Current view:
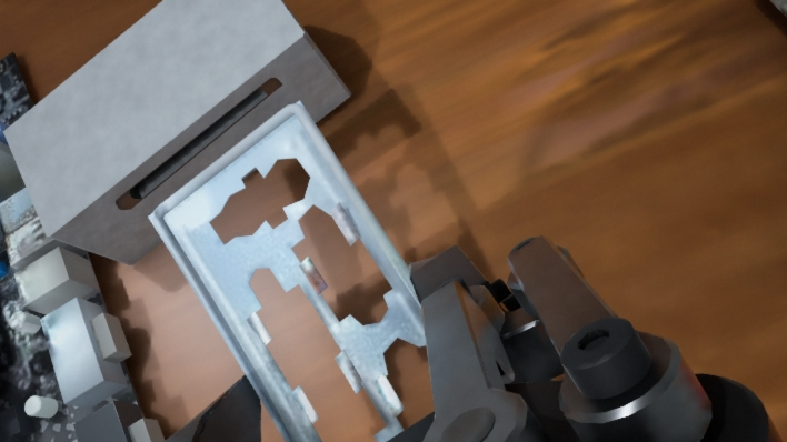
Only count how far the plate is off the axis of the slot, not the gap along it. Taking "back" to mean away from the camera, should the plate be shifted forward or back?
back
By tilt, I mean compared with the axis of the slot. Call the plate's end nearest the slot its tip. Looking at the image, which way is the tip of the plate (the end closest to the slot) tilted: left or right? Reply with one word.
left
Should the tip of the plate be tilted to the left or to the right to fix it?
The tip should be tilted to the right.
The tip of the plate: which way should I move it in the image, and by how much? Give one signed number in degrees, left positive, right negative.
-2.1°
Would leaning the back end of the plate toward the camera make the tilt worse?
No
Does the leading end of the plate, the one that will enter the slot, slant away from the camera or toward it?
toward
